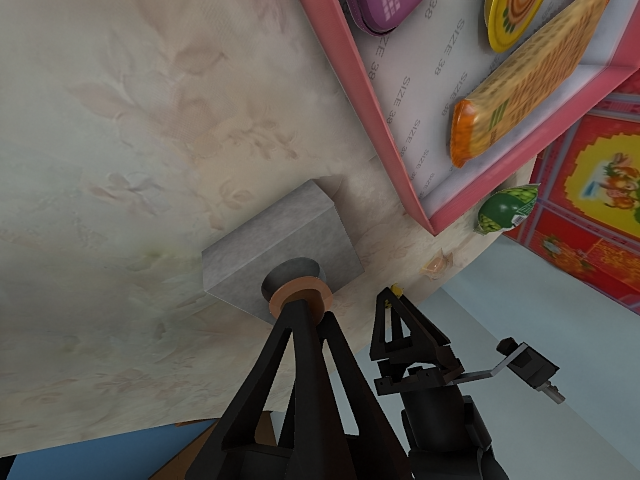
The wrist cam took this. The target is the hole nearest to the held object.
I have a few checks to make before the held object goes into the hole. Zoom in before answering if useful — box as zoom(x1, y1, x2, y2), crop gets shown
zoom(220, 220, 330, 330)
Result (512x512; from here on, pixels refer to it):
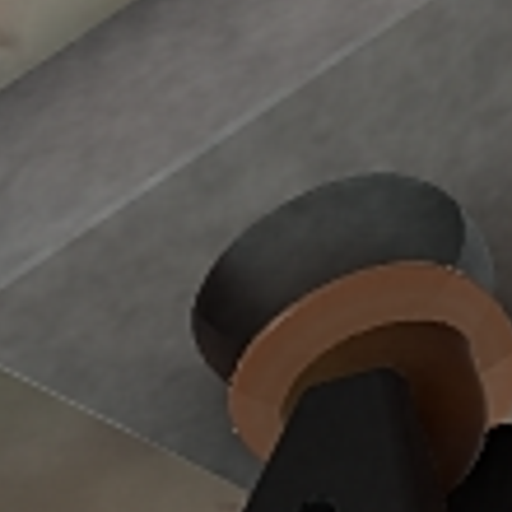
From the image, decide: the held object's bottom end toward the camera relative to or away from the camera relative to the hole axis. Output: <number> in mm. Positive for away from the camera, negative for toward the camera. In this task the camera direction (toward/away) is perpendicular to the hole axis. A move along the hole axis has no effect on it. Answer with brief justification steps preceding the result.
Leading end at (392, 381), hole at (362, 303)
Gap along the axis ≈ 7.6 mm
Pushed straight in, it lands at (372, 339)
Its miss has a component of 37.1 px away from the camera
Scale that way ≈ 4.04 px/mm
Offset = 37.1 / 4.04 = 9.2 mm
Answer: 9.2
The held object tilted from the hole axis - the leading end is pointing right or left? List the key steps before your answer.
Leading end at (392, 381)
10 mm back along its center line: (416, 442)
If it were straight, that would be at (421, 442)
The difference has a component of 4.0 px left
At about 7.77 px/mm, that's 4.0 / 7.77 = 0.5 mm
Its tail end leans asin(0.5 / 10) = 3° that way, so its leading end points right
Answer: Right
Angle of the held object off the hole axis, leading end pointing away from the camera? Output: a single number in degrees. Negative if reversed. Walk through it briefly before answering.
If it were straight, the held object would be seen about 60° from end-on
It's seen about 56° from end-on
Its tail end leans 60 - 56 = 4° toward the camera, so its leading end points away from the camera
Answer: 4
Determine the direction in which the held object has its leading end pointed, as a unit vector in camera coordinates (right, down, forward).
[-0.37, -0.57, 0.73]
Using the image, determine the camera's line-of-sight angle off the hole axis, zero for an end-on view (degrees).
55°
